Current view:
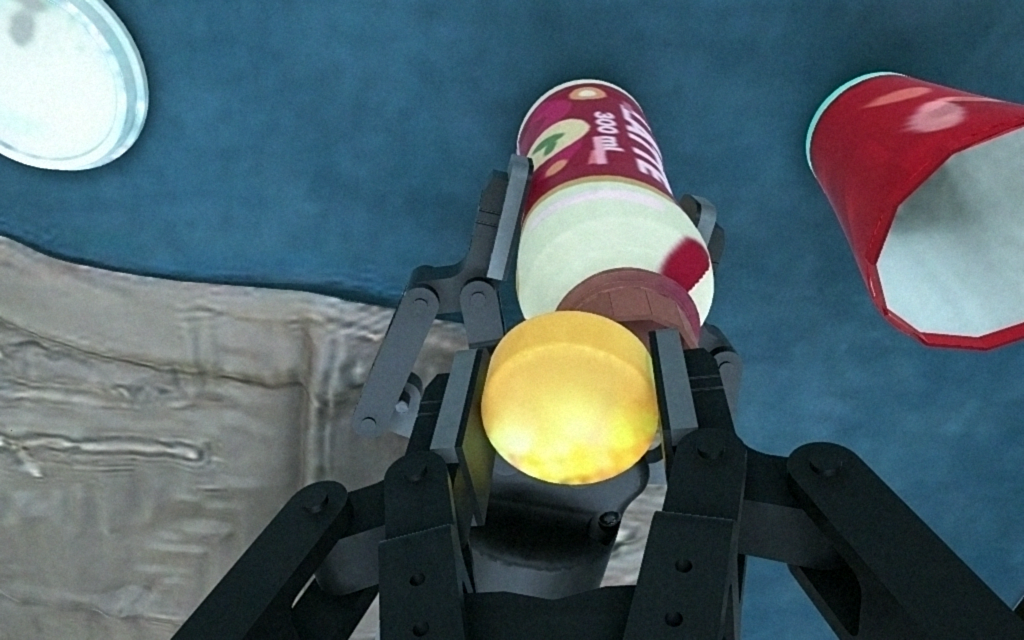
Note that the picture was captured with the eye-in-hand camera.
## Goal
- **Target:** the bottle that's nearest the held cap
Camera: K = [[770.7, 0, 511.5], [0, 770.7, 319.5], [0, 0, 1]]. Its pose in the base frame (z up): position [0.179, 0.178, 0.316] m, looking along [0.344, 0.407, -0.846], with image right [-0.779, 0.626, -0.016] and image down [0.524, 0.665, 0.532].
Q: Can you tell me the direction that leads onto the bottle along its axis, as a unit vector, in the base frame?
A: [0.00, 0.00, -1.00]
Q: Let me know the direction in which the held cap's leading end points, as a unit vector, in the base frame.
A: [-0.05, 0.06, -1.00]
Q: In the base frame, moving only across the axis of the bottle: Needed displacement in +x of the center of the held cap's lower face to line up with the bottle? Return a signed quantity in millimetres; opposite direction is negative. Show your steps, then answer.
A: Move right ≈ 14.0 mm, along [-0.88, 0.48, 0.00]
Move away from the camera ≈ 4.3 mm, along [0.48, 0.88, 0.00]
x: 14.0 × -0.88 + 4.3 × 0.48 = -10.3 mm
So: -10.3
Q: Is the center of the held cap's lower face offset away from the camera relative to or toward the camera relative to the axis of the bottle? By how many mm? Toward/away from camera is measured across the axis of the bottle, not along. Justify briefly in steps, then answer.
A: Leading end at (572, 376), bottle at (632, 373)
Gap along the axis ≈ 3.7 mm
Pushed straight on, it lands at (571, 367)
Its miss has a component of 14.5 px toward the camera
Scale that way ≈ 3.39 px/mm
Offset = 14.5 / 3.39 = 4.3 mm
So: 4.3 mm toward
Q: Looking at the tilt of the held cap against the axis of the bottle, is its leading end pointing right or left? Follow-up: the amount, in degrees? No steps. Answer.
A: 4° right
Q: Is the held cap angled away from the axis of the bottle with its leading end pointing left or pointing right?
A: Right
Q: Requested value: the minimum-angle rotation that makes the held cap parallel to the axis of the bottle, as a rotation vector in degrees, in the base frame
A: [-3, -3, 0]
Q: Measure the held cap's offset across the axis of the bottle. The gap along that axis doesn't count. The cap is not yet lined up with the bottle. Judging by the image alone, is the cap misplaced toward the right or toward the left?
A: Toward the left
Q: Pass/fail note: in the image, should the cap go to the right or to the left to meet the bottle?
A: To the right
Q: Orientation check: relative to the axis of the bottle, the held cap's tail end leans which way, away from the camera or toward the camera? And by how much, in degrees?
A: 2° toward
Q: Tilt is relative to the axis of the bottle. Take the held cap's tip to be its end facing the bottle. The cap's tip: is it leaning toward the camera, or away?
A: away
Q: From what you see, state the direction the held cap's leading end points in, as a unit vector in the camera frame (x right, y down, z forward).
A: [0.09, -0.52, 0.85]
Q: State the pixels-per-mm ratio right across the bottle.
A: 4.2
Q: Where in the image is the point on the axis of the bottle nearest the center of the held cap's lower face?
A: (634, 383)
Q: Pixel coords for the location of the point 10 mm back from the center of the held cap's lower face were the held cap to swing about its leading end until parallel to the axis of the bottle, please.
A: (574, 403)
